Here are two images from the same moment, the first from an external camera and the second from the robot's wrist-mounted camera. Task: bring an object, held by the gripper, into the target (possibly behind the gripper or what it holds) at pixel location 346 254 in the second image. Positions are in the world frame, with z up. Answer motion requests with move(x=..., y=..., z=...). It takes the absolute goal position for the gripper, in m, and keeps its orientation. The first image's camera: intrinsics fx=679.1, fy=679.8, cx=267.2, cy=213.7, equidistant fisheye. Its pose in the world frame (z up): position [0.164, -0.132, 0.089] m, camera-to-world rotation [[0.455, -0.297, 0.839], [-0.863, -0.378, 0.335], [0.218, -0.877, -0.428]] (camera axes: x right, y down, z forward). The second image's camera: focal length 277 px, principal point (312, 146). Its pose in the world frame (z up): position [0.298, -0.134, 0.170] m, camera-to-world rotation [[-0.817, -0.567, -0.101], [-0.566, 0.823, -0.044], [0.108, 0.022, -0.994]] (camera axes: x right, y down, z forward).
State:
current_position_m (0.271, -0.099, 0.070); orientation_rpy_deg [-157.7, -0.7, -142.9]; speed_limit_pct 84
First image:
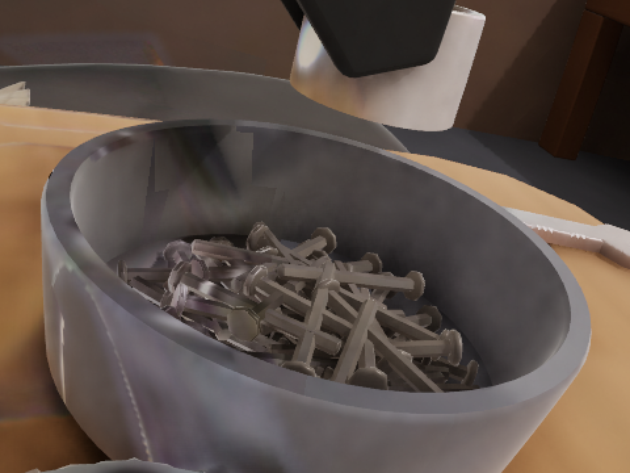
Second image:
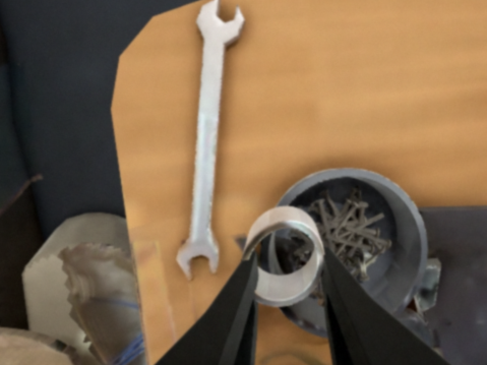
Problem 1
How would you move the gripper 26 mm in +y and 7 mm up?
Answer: move(x=0.271, y=-0.073, z=0.077)
